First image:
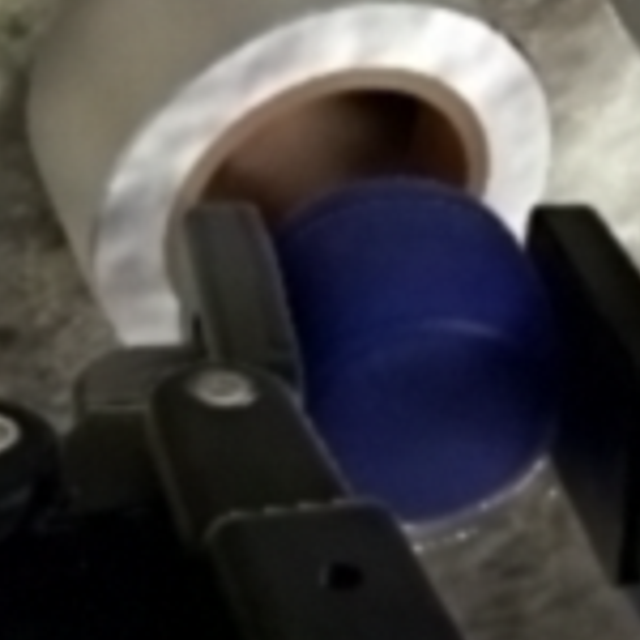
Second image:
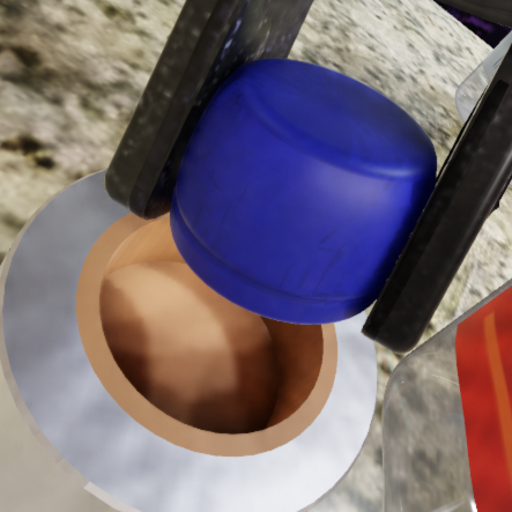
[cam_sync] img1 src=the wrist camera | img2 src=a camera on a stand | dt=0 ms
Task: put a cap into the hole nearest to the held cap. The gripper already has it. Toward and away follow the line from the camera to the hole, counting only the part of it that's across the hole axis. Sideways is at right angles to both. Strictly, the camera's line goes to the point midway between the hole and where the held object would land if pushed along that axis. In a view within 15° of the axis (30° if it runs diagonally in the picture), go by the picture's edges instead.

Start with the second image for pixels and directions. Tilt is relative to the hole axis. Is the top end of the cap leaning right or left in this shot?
Left.
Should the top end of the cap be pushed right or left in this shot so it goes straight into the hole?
Right.
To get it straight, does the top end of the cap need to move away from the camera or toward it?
Toward
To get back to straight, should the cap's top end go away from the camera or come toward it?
Toward
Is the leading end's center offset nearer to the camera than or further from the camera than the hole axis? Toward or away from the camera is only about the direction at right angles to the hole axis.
further
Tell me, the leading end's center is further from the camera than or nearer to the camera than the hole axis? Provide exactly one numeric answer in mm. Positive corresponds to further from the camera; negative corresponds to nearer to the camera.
1.9
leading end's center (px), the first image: (380, 286)
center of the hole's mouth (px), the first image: (330, 214)
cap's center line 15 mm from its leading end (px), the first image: (408, 381)
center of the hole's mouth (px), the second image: (223, 312)
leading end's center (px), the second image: (279, 246)
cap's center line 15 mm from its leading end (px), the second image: (320, 158)
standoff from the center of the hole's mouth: 14.8 mm
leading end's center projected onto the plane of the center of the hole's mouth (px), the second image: (227, 301)
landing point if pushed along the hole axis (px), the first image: (325, 202)
